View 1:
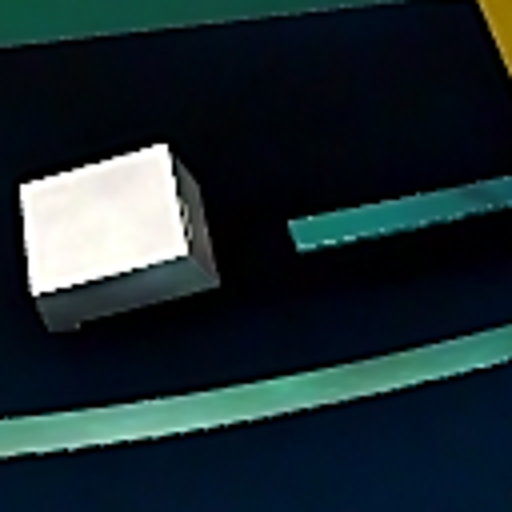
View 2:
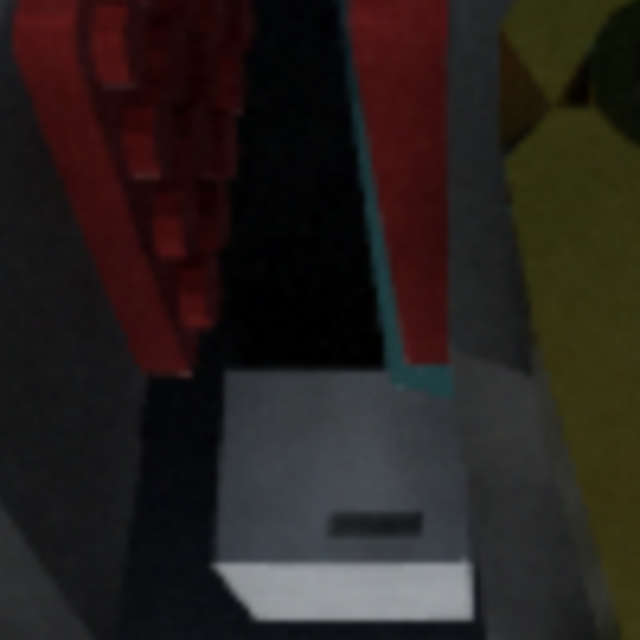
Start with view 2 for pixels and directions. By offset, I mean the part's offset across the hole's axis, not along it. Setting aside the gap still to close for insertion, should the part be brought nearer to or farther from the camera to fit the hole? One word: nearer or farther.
nearer
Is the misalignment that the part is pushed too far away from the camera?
Yes
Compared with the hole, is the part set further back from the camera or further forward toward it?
Further back
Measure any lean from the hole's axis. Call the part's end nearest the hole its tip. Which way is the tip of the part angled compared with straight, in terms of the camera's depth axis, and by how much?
Toward the camera, 20.6°
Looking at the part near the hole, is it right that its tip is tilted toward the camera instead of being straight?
Yes
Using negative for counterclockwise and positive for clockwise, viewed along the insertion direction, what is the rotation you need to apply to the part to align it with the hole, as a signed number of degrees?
-18.9°
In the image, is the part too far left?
No
